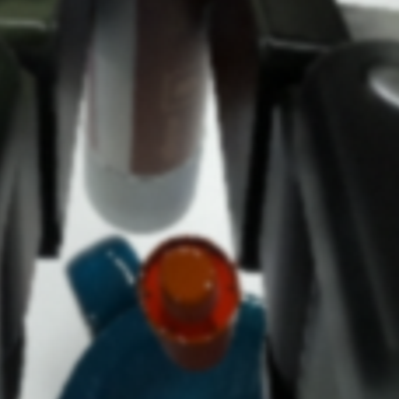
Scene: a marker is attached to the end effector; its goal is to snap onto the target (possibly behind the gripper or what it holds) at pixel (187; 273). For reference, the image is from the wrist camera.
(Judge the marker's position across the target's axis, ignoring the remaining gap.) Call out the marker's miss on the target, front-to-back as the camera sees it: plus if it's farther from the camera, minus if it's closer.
+3.6 mm
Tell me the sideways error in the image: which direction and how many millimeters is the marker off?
Left, 5.1 mm
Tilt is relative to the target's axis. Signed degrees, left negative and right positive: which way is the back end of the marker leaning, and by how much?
+7°
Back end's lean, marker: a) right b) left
a
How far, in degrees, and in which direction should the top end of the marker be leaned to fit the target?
7° to the left
